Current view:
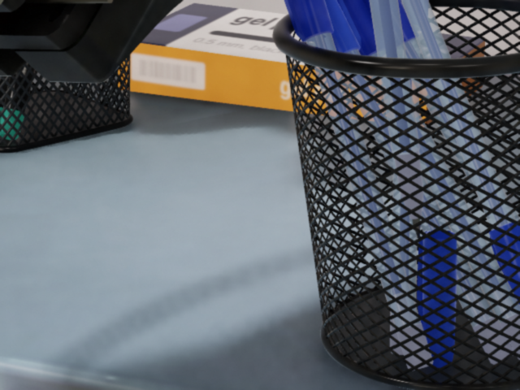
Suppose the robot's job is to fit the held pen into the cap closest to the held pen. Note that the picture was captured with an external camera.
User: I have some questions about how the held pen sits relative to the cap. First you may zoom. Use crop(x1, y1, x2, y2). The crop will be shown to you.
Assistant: crop(370, 170, 480, 280)
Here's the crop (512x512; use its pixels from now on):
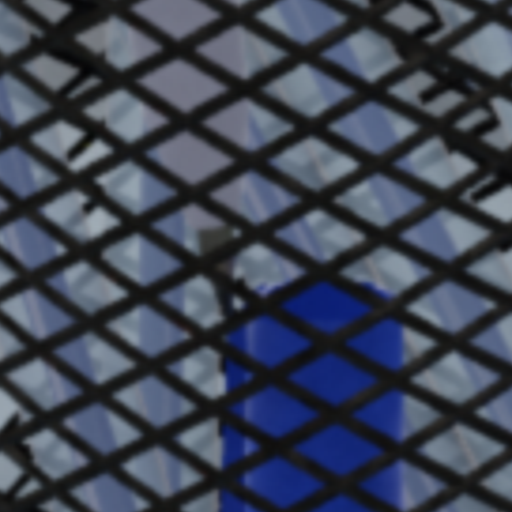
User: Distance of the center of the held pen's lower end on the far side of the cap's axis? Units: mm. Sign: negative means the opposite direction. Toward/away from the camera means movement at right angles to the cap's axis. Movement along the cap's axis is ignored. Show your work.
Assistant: Leading end at (227, 315), cap at (325, 300)
Gap along the axis ≈ 1.7 mm
Pushed straight in, it lands at (227, 342)
Its miss has a component of 42.5 px closer to the camera
Scale that way ≈ 5.79 px/mm
Offset = 42.5 / 5.79 = 7.3 mm
=> -7.3
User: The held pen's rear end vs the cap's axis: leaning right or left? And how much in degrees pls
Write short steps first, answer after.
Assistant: Leading end at (227, 315)
10 mm back along its center line: (204, 155)
If it were straight, that would be at (227, 156)
The difference has a component of 23.7 px left
At about 17.03 px/mm, that's 23.7 / 17.03 = 1.4 mm
Its rear end leans asin(1.4 / 10) = 8° that way, so its leading end points right
=> Left, 8 deg
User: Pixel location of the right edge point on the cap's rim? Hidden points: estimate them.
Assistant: (389, 301)
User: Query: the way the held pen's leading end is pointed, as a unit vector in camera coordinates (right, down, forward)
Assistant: [0.16, 0.95, 0.26]
